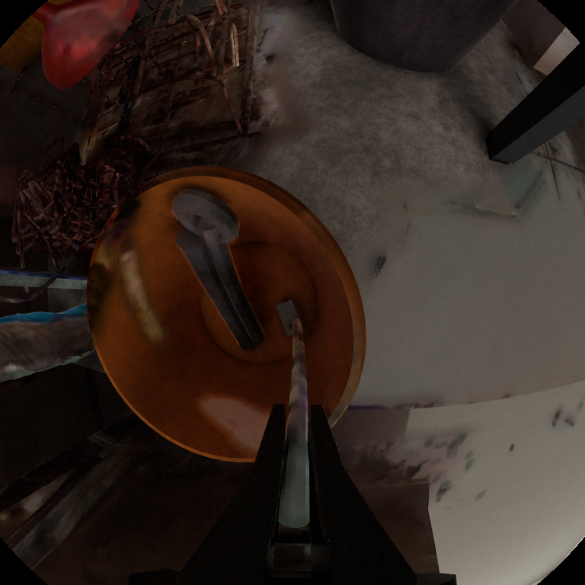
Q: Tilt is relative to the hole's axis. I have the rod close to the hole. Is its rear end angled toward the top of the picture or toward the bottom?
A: Bottom
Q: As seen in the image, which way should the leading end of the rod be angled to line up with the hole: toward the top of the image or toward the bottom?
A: bottom
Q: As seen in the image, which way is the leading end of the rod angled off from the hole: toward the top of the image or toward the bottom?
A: top
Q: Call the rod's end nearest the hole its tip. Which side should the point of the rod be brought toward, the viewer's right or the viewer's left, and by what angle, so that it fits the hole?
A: The viewer's right, 7°
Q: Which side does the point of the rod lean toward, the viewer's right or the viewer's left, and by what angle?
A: The viewer's left, 7°
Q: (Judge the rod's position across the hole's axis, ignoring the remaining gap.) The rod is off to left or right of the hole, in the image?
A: Right
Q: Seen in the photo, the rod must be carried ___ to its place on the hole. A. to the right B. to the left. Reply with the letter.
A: B
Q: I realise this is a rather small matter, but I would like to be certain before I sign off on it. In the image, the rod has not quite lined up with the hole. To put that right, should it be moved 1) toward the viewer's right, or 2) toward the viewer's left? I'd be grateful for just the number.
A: 2
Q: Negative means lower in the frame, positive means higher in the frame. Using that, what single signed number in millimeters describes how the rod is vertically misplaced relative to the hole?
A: +5.1 mm
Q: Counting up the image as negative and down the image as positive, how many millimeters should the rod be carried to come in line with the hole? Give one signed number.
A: +5.1 mm
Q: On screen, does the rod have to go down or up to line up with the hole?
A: Down
